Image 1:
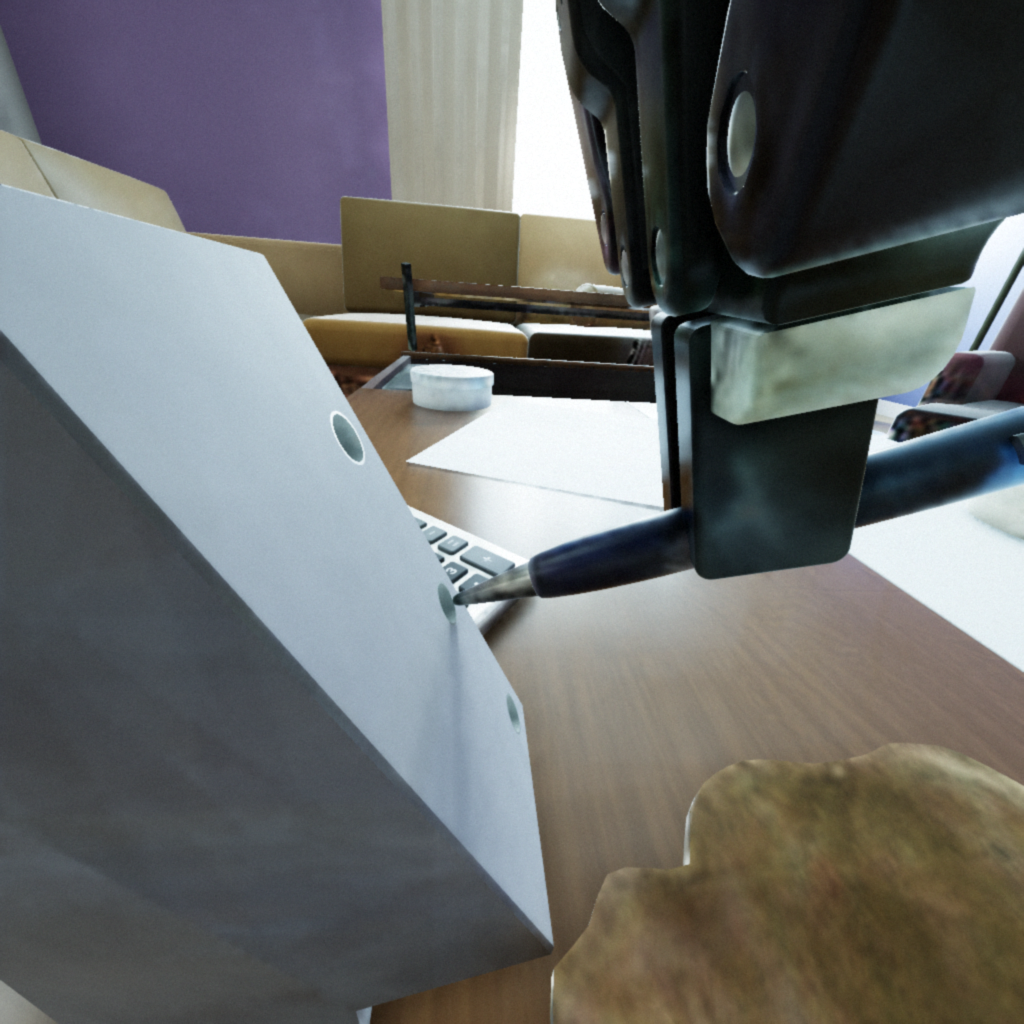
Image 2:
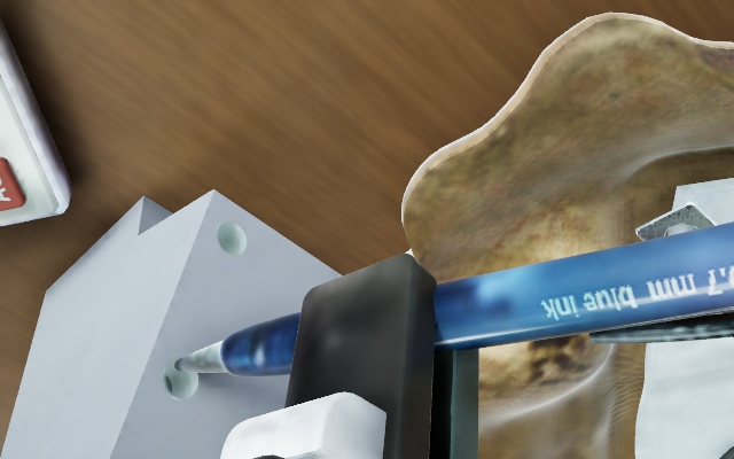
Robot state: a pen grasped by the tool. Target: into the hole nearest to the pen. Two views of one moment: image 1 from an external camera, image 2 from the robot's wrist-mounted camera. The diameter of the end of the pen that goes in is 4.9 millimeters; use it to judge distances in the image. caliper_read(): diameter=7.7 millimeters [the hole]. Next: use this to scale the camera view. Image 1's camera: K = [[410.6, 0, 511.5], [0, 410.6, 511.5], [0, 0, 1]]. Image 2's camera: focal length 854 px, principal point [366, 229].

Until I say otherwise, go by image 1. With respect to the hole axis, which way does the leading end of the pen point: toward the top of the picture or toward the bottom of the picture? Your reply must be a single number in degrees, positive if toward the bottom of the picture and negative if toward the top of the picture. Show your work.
Leading end at [453, 601]
50 mm back along its center line: [721, 526]
If it were straight, that would be at [701, 507]
The difference has a component of 23.3 px toward the bottom of the picture
At about 5.81 px/mm, that's 23.3 / 5.81 = 4.0 mm
Its tail end leans asin(4.0 / 50) = 5° that way, so its leading end points toward the top of the picture
Answer: -5

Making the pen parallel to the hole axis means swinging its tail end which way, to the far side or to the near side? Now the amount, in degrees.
Far side, 8°

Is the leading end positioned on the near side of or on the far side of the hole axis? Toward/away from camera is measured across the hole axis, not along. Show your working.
Image 1: leading end at [453, 601], hole at [447, 602]
Image 2: leading end at [176, 366], hole at [181, 379]
Let g be the gap along the axis, d the offset away from image 1's camera, and s the offset downward in image 1
s ≈ 0.1 mm
In image 1 it looks 1.2 mm out along the axis: 0.95 g + 0.3 d = 1.2
In image 2 it looks -2.8 mm across the axis (down is positive): -0.98 d - 0.21 s = -2.8
Solving: g = 0.4 mm, d = 2.8 mm
Answer: Far side
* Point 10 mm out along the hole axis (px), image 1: [496, 584]
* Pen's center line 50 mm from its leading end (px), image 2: [374, 331]
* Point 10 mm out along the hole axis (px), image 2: [209, 369]
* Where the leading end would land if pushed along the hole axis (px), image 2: [175, 366]
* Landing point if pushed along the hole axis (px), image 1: [451, 601]

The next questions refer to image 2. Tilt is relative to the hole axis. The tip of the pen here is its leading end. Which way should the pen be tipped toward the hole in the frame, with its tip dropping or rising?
dropping

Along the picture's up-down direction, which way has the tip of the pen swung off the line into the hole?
Upward

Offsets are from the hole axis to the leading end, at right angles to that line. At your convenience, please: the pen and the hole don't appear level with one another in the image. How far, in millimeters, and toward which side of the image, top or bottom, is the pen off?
Toward the top, 2.8 mm

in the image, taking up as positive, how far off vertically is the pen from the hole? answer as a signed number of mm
+2.8 mm
